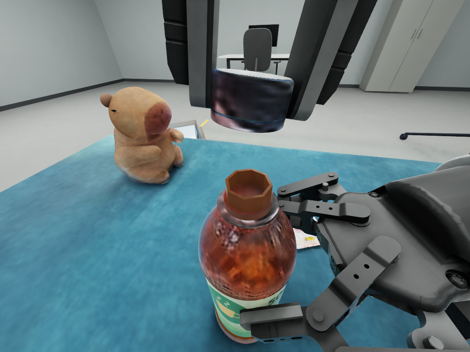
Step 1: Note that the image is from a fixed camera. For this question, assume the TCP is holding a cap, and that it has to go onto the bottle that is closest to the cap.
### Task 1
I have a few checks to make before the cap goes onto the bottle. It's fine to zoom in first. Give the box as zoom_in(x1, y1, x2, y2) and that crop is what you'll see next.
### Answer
zoom_in(140, 0, 370, 230)
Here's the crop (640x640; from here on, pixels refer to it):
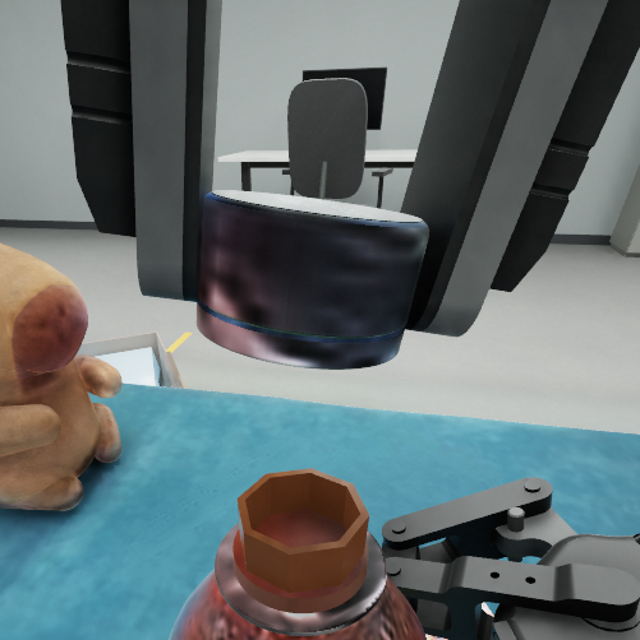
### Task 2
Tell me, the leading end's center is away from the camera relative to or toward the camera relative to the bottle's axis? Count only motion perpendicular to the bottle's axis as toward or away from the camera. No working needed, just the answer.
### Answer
Away
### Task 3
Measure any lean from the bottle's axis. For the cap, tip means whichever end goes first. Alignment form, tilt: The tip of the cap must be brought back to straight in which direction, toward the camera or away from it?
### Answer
The tip must be brought back 4° away from the camera.
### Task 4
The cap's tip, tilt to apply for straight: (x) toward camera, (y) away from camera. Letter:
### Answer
y
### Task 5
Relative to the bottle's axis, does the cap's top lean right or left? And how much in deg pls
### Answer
Right, 7°
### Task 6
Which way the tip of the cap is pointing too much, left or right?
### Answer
It points too much to the left.
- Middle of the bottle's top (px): (301, 506)
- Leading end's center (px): (297, 332)
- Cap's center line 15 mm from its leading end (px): (315, 210)
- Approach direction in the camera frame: [0.02, 0.78, 0.62]
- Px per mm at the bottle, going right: 5.7
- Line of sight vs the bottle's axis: 50°
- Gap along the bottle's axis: 2.96 cm
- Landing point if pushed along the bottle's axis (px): (293, 494)
